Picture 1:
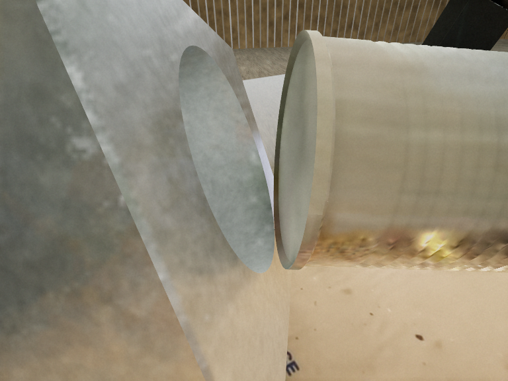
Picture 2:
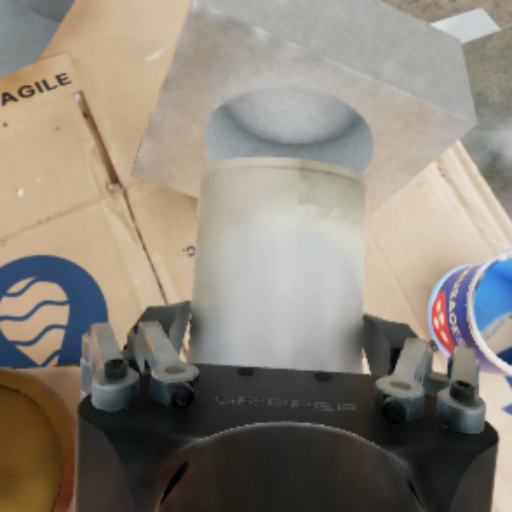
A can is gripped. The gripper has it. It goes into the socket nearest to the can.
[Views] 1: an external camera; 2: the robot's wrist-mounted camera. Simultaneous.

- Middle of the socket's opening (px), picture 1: (240, 160)
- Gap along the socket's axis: 16 mm
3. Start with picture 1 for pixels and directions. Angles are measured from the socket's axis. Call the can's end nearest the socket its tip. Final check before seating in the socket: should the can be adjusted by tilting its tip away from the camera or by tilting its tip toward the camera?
It should be adjusted by tilting its tip 13.8° away from the camera.
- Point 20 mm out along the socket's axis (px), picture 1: (295, 142)
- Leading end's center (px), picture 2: (282, 180)
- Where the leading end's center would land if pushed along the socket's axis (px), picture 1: (243, 168)
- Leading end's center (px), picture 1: (286, 155)
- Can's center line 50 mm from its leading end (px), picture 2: (275, 293)
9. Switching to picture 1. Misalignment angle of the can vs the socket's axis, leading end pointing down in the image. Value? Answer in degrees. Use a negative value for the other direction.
-20.7
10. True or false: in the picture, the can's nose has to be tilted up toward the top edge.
False
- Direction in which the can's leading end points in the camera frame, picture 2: [0.07, -0.98, 0.20]
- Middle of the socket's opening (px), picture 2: (287, 148)
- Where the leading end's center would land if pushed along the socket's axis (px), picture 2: (285, 153)
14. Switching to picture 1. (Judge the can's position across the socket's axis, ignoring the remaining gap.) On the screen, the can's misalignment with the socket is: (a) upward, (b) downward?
(b) downward
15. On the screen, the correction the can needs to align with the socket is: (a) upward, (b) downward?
(a) upward
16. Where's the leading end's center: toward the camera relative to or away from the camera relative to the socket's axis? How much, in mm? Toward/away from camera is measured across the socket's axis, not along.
Away, 1 mm
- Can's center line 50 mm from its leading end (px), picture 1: (429, 163)
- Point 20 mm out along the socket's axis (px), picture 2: (284, 183)
